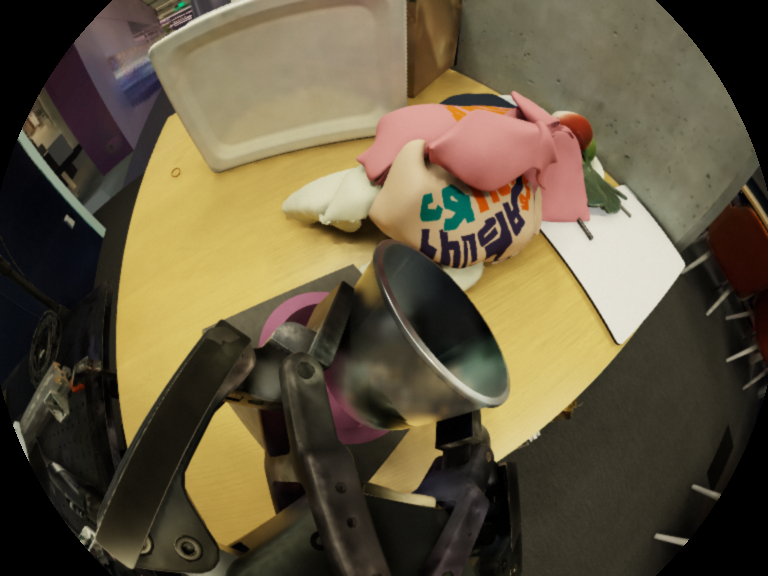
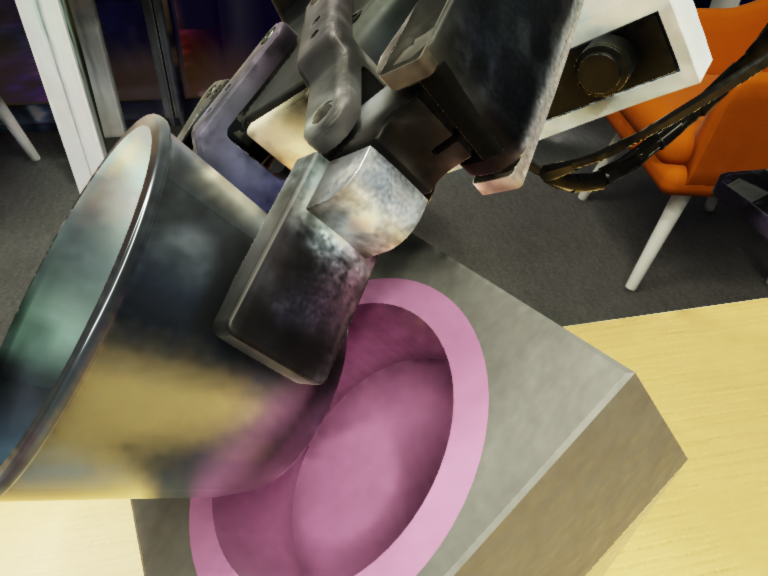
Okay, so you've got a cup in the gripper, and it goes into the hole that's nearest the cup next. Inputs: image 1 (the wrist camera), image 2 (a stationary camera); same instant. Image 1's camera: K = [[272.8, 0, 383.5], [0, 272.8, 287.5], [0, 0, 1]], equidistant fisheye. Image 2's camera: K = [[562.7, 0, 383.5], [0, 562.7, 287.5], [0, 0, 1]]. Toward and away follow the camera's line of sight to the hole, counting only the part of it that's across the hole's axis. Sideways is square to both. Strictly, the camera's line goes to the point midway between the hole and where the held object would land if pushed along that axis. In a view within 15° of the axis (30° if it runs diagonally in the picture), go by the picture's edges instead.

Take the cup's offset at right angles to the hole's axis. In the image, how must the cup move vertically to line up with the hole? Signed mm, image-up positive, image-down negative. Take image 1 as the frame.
+15 mm
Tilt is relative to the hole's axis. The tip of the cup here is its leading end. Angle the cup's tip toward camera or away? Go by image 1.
away
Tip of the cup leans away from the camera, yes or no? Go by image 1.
No
